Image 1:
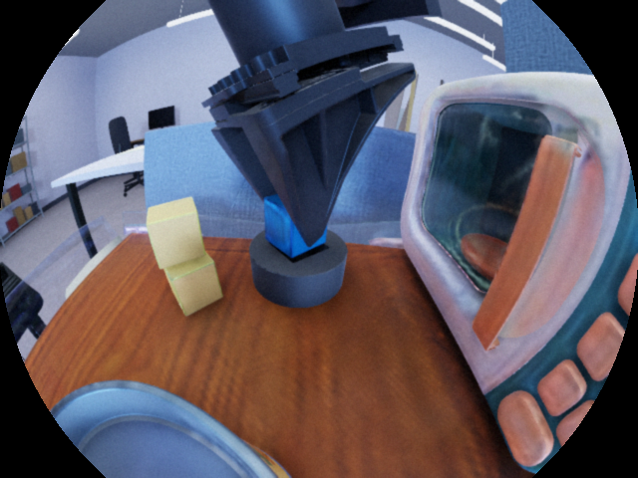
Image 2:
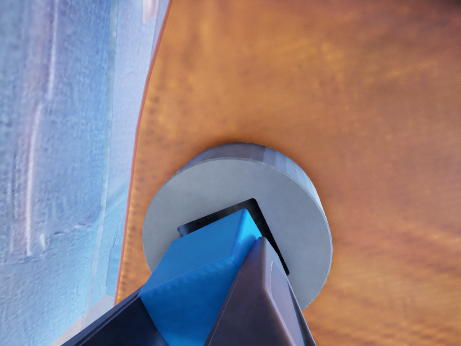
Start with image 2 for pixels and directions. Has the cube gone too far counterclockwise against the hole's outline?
Yes

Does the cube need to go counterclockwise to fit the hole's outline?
No

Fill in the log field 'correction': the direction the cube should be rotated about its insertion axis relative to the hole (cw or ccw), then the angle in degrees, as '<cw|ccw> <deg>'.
cw 4

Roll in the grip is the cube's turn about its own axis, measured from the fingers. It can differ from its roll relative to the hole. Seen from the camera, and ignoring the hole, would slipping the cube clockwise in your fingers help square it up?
Yes

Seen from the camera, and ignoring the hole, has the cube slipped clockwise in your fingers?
No

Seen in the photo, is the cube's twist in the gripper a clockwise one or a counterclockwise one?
It's a counterclockwise twist.

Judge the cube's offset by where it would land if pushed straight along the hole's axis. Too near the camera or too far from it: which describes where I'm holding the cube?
Too far from it.

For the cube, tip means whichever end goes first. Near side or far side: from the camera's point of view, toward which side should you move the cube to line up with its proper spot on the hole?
Near side
